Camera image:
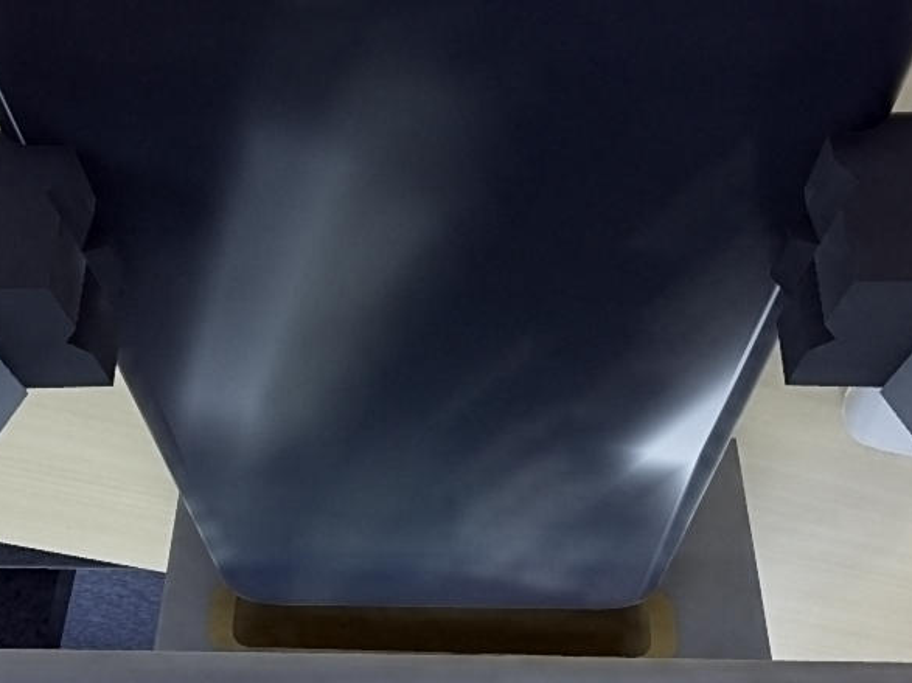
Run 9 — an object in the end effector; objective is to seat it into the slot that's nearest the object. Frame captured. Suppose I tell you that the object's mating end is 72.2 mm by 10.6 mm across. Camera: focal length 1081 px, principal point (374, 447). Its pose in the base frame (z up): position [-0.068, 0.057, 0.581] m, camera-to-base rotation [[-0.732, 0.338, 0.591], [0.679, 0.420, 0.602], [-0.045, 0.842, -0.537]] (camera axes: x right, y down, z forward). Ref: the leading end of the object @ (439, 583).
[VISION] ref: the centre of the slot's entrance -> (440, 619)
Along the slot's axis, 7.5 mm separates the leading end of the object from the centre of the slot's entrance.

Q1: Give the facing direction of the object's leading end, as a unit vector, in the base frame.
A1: [0.64, 0.77, -0.08]
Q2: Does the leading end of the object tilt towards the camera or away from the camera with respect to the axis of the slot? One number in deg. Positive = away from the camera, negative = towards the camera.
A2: +4.6
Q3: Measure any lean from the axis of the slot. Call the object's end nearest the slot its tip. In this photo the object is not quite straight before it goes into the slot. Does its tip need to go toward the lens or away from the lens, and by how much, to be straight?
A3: Toward the lens, 4.6°
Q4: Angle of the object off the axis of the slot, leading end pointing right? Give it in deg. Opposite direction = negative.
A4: +1.3
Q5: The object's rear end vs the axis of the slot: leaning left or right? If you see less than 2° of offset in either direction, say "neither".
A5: neither
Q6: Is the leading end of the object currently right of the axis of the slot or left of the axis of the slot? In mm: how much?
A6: left, 0.4 mm
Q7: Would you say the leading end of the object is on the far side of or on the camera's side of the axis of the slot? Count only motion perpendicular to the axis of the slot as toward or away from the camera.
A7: far side
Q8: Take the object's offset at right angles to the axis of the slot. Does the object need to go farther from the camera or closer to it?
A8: Closer to the camera, by 3.6 mm.
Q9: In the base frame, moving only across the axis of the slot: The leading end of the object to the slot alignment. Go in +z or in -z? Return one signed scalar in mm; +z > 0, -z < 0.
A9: +3.6
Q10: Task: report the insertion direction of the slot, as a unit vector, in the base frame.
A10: [0.66, 0.75, 0.00]
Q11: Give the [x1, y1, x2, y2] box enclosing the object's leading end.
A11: [257, 556, 623, 612]
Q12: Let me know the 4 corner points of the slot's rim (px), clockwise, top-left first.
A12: (237, 583), (646, 593), (653, 658), (229, 646)
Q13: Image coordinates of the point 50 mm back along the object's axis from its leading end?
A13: (436, 448)
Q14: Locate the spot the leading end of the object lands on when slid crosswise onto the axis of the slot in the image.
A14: (440, 602)
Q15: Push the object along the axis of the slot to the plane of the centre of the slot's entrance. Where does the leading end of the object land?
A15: (438, 601)
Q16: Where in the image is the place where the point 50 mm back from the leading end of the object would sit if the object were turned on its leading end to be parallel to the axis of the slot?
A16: (446, 422)
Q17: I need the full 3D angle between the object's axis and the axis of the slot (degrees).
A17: 4.8°
